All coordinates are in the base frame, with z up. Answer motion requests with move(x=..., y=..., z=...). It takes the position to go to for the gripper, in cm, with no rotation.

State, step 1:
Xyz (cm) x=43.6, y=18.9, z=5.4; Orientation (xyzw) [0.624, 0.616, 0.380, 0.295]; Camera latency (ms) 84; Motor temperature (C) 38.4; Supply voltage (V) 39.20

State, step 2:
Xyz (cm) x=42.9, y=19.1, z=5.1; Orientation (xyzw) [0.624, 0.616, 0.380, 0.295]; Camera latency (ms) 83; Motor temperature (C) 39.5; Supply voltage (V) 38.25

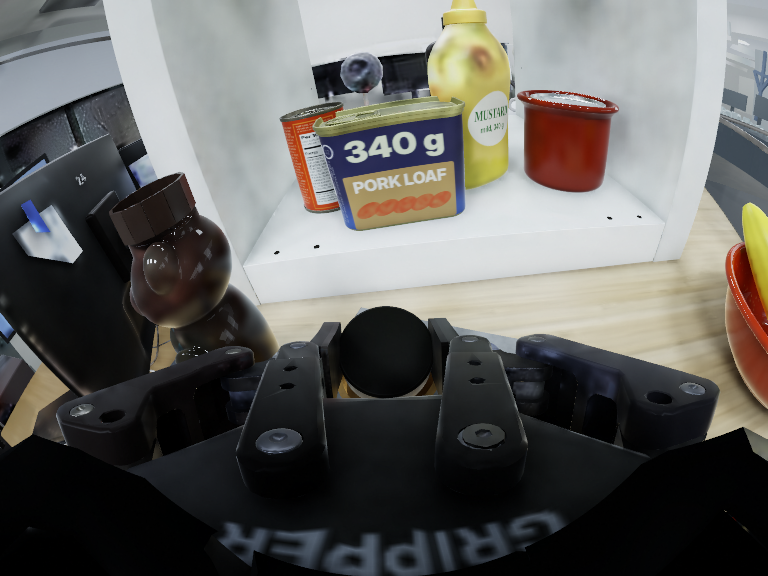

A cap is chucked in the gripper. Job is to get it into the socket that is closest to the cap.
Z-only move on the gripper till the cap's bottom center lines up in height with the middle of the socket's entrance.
move(x=42.9, y=19.1, z=4.1)
